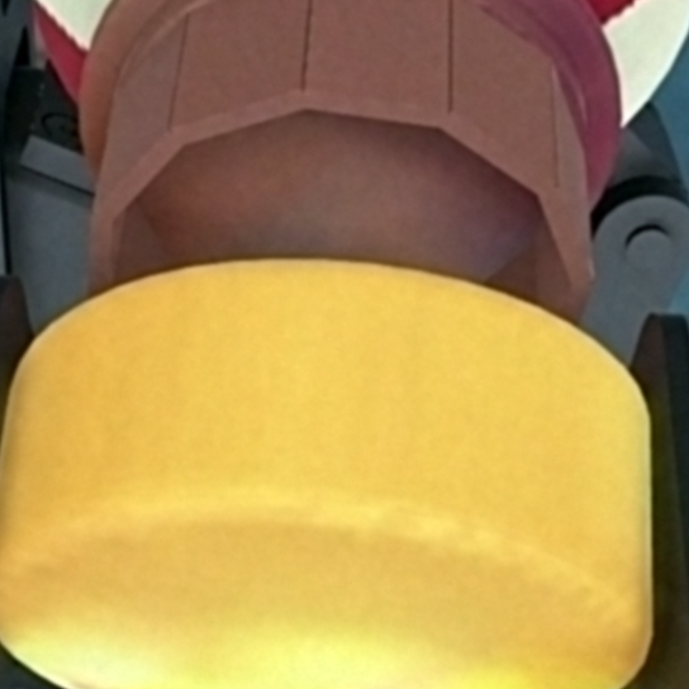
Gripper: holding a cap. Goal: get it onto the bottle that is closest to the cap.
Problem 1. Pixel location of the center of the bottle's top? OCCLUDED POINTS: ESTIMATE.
(333, 300)
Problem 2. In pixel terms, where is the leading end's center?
(332, 407)
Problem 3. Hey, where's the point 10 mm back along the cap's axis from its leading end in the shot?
(323, 557)
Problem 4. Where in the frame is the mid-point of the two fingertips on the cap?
(322, 453)
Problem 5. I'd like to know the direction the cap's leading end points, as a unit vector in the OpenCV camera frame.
[0.08, -0.91, 0.42]
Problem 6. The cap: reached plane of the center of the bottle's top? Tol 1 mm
no
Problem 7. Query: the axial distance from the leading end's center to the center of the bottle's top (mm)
10
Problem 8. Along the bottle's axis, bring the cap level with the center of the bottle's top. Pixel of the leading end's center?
(341, 297)
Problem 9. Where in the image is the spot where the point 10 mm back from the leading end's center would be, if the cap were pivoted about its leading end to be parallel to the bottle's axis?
(322, 536)
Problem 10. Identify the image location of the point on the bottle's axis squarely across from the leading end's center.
(324, 411)
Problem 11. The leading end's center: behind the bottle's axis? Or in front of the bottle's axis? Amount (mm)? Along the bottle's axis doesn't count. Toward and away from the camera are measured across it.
0 mm
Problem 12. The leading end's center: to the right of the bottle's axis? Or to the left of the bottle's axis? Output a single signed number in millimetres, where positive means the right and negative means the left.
1
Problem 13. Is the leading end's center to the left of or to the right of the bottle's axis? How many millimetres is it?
1 mm right
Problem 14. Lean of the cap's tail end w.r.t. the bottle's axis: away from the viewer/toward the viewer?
away
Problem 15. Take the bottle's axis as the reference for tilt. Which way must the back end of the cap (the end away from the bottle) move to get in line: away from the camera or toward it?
Toward it
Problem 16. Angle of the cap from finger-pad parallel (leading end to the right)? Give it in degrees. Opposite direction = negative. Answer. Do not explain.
0
